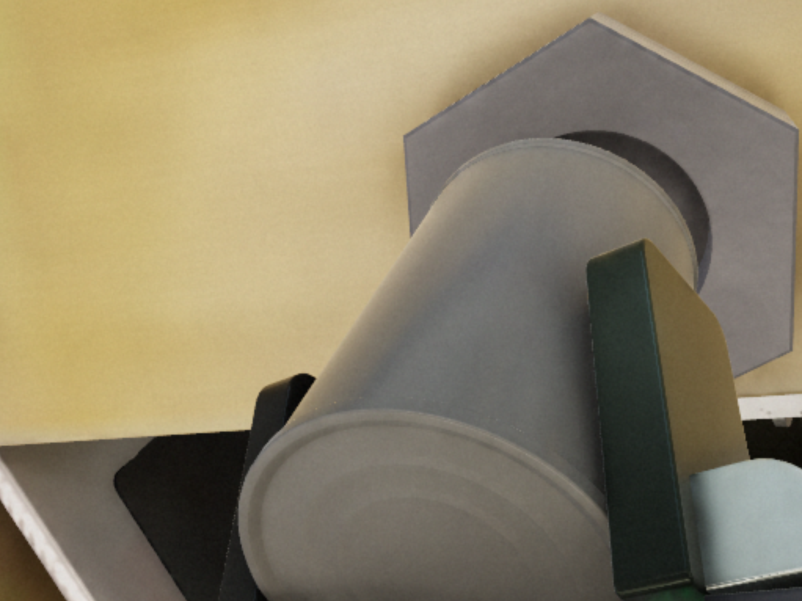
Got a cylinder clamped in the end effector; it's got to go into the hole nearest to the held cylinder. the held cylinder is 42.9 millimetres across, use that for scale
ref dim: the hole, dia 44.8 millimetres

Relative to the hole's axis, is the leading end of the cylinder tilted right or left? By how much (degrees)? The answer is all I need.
Right, 1.3 degrees

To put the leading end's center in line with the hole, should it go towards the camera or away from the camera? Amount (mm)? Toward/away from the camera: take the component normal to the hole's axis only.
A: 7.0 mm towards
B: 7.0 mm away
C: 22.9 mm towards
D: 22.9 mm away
B

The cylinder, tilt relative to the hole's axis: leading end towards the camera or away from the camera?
Towards

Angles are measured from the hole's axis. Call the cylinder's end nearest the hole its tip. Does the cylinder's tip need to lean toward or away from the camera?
It needs to lean away from the camera.

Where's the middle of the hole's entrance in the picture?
(595, 242)

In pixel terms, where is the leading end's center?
(556, 264)

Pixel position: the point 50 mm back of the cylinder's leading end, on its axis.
(465, 497)

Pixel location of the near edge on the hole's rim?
(629, 135)

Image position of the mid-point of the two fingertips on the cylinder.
(483, 341)

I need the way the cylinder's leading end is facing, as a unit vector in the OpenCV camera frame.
[0.27, -0.44, 0.86]

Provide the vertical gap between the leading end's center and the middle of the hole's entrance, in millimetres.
39.4 mm

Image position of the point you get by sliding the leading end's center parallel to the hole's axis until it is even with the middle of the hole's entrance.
(579, 202)
